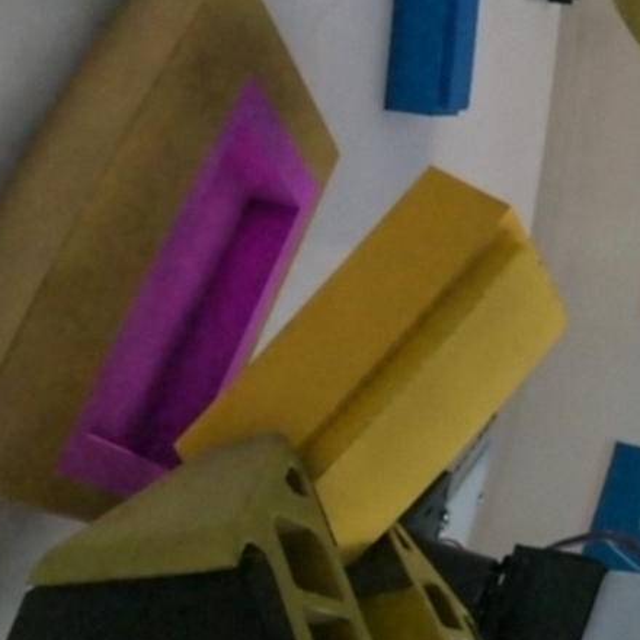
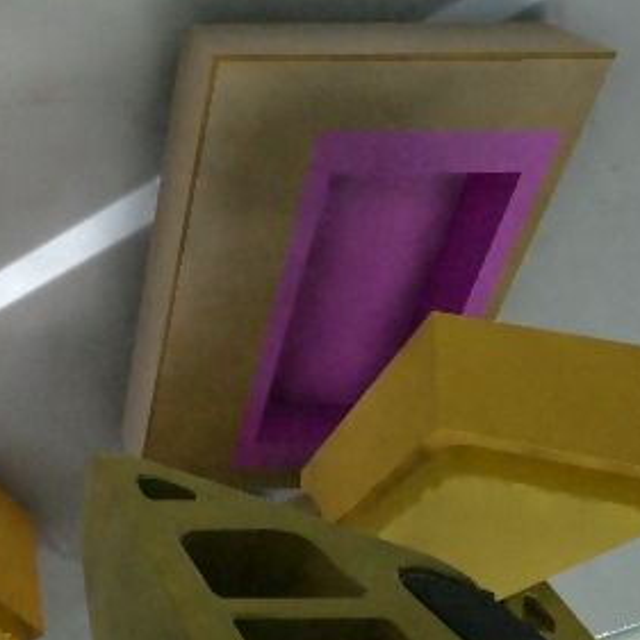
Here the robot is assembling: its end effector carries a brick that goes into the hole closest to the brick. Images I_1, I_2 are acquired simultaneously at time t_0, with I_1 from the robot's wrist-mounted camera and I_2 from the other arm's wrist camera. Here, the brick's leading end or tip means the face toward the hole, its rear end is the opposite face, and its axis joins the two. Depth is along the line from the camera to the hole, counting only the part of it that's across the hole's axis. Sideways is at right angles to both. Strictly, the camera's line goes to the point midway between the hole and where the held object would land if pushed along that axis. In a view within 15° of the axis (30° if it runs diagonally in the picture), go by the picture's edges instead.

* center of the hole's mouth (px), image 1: (209, 304)
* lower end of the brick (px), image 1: (348, 347)
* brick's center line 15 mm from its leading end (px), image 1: (399, 393)
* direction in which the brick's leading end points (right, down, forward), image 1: [-0.49, -0.41, 0.76]
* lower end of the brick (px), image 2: (451, 424)
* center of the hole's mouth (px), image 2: (372, 323)
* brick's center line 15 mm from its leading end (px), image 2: (456, 505)
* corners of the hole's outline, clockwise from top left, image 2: (330, 173), (522, 172), (406, 443), (253, 443)
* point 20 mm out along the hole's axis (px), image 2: (420, 384)
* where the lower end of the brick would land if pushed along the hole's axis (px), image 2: (374, 324)
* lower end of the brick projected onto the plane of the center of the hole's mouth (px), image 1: (209, 306)
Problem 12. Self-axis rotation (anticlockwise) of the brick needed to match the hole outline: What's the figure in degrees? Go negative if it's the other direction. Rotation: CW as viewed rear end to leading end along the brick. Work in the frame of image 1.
-1
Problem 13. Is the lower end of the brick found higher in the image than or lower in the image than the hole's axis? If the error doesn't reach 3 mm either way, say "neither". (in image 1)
neither
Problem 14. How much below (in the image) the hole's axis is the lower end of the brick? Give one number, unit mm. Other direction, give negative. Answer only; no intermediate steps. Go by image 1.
0.3
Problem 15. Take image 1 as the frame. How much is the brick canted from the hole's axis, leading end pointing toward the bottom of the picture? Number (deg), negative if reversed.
-19
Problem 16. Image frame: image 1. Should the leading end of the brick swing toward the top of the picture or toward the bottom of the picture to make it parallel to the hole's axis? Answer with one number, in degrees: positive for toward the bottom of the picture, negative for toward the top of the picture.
19
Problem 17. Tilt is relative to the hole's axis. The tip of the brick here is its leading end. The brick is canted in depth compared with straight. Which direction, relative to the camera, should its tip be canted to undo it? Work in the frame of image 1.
Toward the camera
